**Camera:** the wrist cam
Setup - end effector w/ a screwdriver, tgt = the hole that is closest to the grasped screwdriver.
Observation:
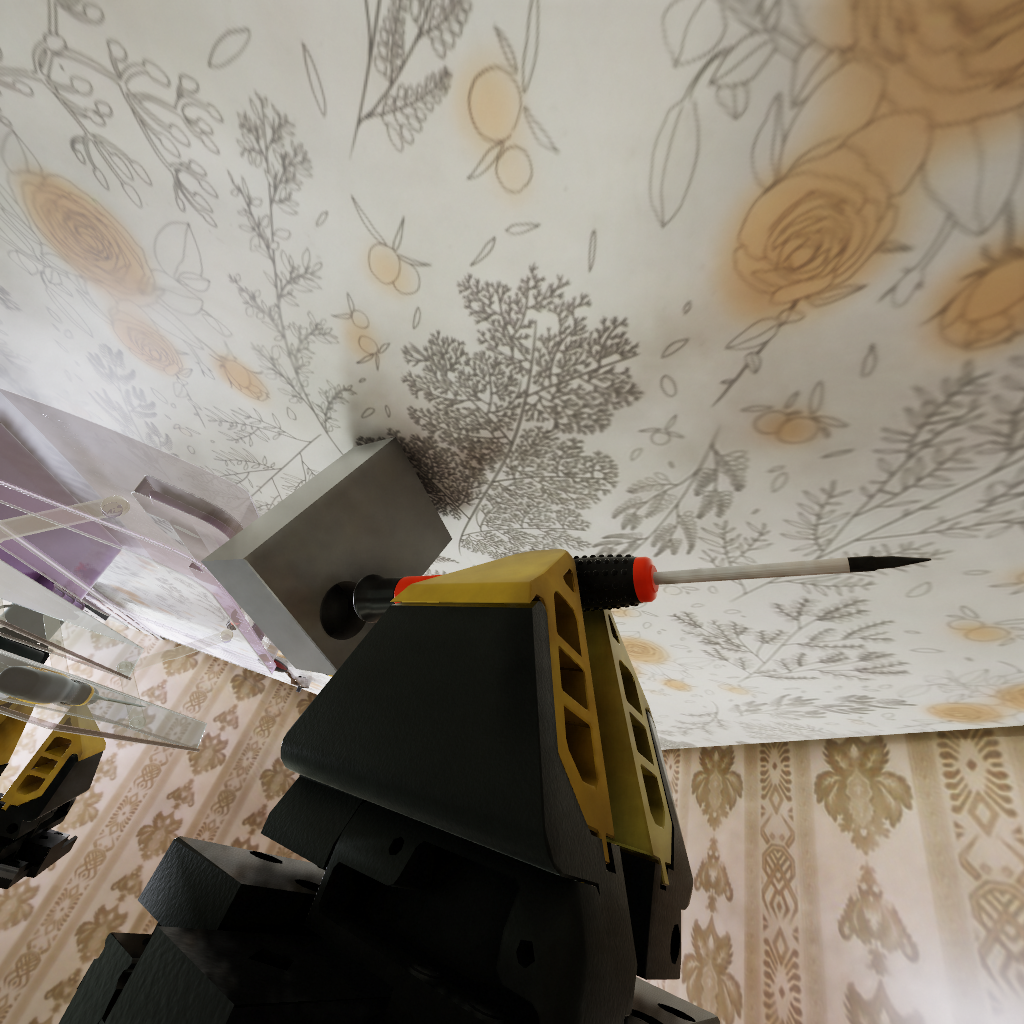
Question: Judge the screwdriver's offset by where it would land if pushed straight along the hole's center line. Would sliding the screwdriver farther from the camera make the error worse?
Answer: Yes

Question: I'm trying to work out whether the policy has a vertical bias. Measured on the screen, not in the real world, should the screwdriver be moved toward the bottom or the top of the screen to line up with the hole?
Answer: Bottom

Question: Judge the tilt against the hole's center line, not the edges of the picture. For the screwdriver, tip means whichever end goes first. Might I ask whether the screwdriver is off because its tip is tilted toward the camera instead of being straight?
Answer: Yes

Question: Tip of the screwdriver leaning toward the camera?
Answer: Yes

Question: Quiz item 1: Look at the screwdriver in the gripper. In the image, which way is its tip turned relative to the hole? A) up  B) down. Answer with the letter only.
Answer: B

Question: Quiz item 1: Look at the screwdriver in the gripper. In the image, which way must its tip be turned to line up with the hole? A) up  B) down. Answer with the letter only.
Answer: A
